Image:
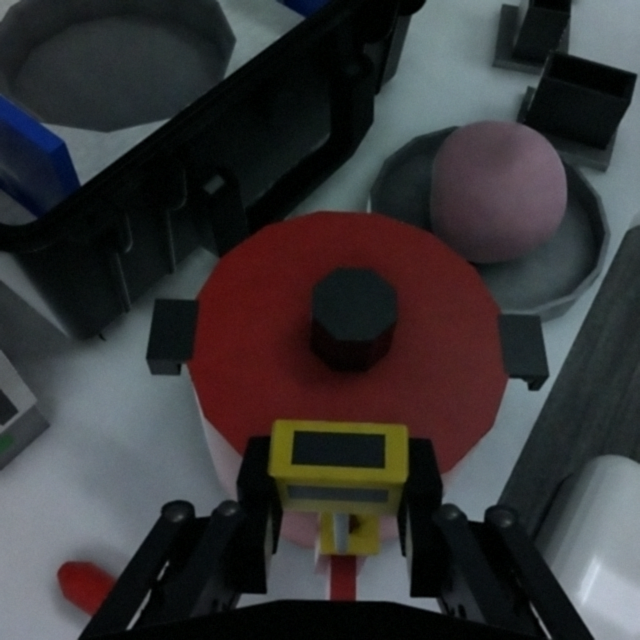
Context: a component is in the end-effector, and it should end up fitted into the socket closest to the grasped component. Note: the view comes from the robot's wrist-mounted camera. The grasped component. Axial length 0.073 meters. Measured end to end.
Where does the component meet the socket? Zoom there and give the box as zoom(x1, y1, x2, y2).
zoom(250, 470, 410, 630)
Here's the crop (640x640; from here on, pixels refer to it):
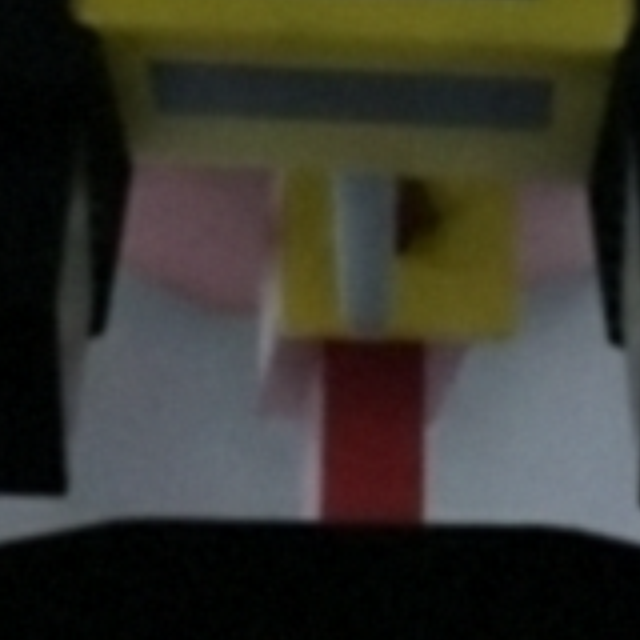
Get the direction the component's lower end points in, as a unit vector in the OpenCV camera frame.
[0.04, 0.57, 0.82]
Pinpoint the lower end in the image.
x=368, y=326
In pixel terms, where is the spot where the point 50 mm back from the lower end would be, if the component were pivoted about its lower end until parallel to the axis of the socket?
x=429, y=137
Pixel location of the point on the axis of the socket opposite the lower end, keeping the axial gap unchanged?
x=401, y=205
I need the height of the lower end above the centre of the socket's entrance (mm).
1.8 mm
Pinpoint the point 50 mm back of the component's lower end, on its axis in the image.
x=360, y=77
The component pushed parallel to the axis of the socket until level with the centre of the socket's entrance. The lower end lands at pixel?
x=366, y=332
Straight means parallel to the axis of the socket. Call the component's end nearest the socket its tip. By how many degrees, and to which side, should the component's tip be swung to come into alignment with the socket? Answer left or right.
4.7 degrees, left
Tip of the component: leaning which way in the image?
Right
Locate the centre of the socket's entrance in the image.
x=399, y=212
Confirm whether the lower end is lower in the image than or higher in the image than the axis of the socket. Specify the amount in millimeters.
lower, 9.0 mm
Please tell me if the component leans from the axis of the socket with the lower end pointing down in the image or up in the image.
down
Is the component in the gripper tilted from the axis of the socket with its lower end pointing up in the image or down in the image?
down
